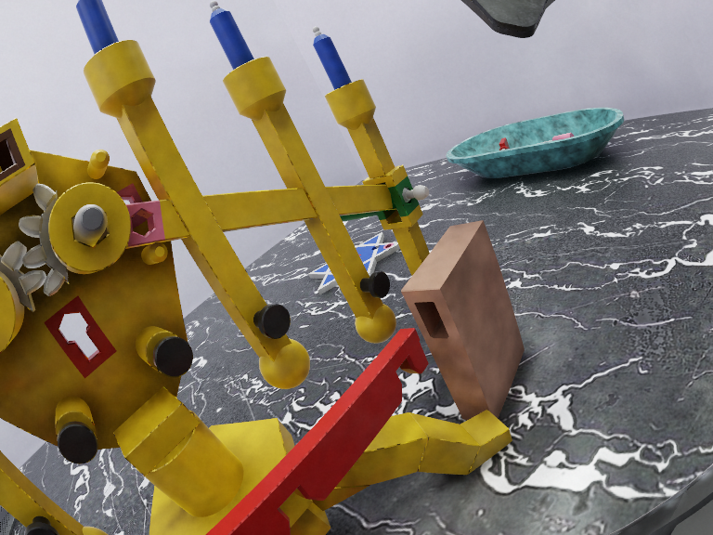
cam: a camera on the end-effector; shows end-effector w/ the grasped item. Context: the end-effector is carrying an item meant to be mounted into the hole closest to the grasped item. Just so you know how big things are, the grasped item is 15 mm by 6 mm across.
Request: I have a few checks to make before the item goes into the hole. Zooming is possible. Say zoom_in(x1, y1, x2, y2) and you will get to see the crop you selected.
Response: zoom_in(260, 230, 540, 510)
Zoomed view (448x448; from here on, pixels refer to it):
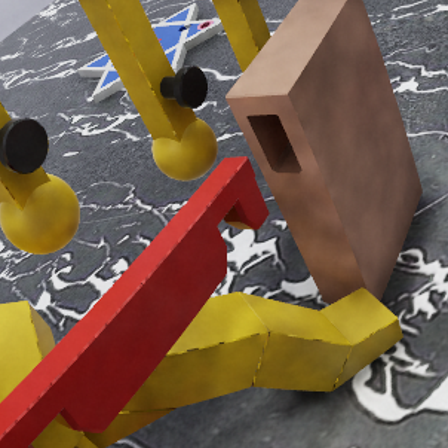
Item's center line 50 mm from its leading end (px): [100, 368]
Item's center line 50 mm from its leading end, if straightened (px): [108, 385]
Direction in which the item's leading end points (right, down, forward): [0.56, -0.45, 0.69]
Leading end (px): [249, 186]
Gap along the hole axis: 16.0 mm
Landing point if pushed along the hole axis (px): [280, 136]
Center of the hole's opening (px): [275, 145]
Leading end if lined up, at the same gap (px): [243, 194]

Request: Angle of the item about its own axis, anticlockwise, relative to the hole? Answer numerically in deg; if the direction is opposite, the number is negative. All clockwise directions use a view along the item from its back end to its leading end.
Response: +2

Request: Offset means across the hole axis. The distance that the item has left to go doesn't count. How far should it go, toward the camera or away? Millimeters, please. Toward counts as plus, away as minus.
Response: -3.6 mm

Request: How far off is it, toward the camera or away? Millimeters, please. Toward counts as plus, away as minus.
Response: +3.6 mm
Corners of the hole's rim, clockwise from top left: [246, 115], [277, 114], [303, 173], [273, 172]

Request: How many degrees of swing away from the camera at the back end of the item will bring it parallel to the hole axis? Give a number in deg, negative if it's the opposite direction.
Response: +7

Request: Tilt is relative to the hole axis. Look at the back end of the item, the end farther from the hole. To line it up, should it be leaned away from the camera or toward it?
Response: Away
